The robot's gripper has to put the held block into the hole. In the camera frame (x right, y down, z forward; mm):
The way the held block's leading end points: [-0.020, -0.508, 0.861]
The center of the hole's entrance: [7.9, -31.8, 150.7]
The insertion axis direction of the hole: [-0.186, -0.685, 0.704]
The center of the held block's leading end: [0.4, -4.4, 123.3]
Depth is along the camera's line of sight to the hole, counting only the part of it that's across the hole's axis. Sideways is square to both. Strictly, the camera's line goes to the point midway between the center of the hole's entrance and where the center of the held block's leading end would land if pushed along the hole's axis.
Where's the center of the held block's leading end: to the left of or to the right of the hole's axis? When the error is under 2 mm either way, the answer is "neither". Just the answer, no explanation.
Left

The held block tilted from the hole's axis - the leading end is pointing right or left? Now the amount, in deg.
5° right

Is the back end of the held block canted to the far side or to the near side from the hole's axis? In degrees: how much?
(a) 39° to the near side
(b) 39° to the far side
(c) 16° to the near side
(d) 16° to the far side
c
